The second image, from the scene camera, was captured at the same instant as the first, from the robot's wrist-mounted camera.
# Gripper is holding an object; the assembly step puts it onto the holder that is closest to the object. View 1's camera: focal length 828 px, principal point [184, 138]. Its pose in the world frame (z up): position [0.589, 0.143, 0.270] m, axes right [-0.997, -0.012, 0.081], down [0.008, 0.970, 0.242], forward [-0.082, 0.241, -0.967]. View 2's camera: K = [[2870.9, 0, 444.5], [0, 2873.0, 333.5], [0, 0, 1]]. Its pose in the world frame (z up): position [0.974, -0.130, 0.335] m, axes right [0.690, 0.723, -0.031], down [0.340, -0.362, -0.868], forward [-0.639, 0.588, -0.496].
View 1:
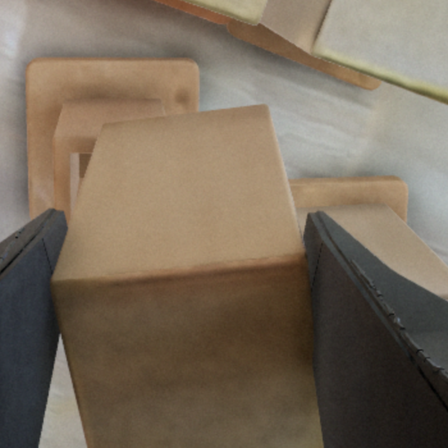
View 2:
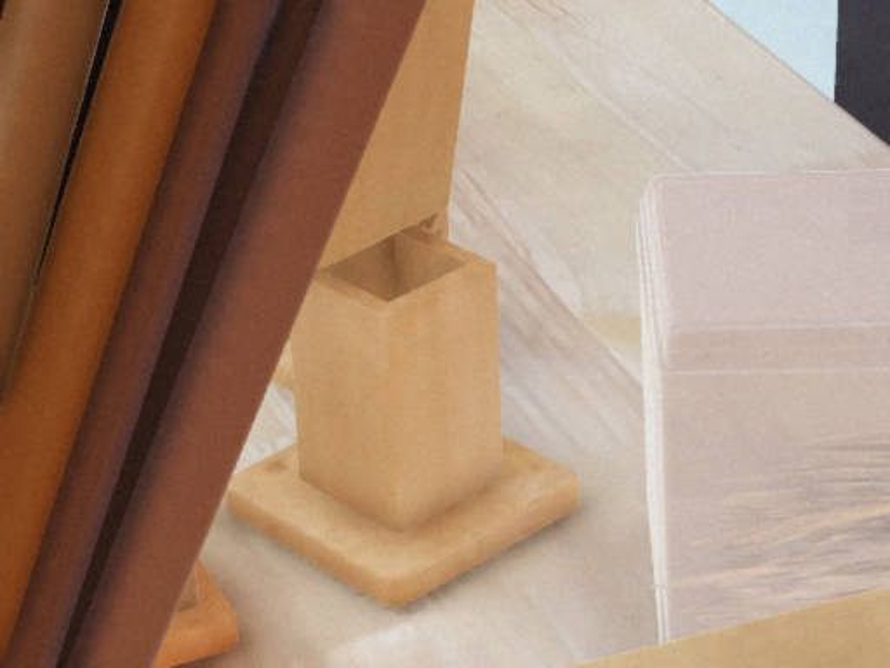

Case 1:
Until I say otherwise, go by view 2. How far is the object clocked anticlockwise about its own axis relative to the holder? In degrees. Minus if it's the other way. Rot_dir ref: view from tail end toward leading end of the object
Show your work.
Across its leading end, its midline runs from [231, 164] to [389, 237]
Matched to the holder, that would run from [242, 160] to [377, 242]
So it's rolled about 9° anticlockwise
So: 9
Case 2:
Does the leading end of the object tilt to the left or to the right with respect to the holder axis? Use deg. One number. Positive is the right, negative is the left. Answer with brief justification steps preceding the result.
Leading end at [308, 200]
10 mm back along its center line: [313, 156]
If it were straight, that would be at [306, 156]
The difference has a component of 7.1 px to the right
At about 4.91 px/mm, that's 7.1 / 4.91 = 1.4 mm
Its tail end leans asin(1.4 / 10) = 8° that way, so its leading end points to the left
So: -8
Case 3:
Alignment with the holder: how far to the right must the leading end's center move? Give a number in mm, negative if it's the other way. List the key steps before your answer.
Leading end at [308, 200], holder at [390, 264]
Gap along the axis ≈ 8.2 mm
Pushed straight on, it lands at [310, 235]
Its miss has a component of 78.3 px to the left
Scale that way ≈ 4.88 px/mm
Offset = 78.3 / 4.88 = 16.0 mm
So: 16.0
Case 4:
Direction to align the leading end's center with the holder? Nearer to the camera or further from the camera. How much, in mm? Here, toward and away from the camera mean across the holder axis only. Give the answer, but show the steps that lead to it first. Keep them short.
View 2: leading end at [308, 200], holder at [390, 264]
View 1: leading end at [195, 190], holder at [113, 192]
Let g be the gap along the axis, d the offset away from view 2's camera, and s the offset to the right in view 2
s ≈ -16.0 mm
In view 2 it looks 13.8 mm out along the axis: 0.88 g + 0.47 d + 0.01 s = 13.8
In view 1 it looks 21.1 mm across the axis (right is positive): 0.77 d - 0.64 s = 21.1
Solving: g = 8.3 mm, d = 14.1 mm
So: Nearer, 14.1 mm
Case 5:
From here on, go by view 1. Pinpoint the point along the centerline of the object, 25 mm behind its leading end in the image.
[195, 234]
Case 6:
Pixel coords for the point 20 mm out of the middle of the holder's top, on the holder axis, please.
[113, 218]
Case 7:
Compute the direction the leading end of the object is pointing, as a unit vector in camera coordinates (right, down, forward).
[0.01, -0.35, 0.94]
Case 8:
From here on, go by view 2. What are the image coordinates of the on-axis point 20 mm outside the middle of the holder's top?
[386, 175]
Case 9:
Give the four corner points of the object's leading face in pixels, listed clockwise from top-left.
[162, 194], [296, 136], [452, 206], [322, 270]
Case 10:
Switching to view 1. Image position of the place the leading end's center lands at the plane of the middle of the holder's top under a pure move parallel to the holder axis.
[192, 181]
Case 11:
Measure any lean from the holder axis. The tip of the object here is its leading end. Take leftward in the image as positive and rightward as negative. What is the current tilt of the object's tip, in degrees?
-6°
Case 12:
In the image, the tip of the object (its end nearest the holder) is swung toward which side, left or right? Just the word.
right
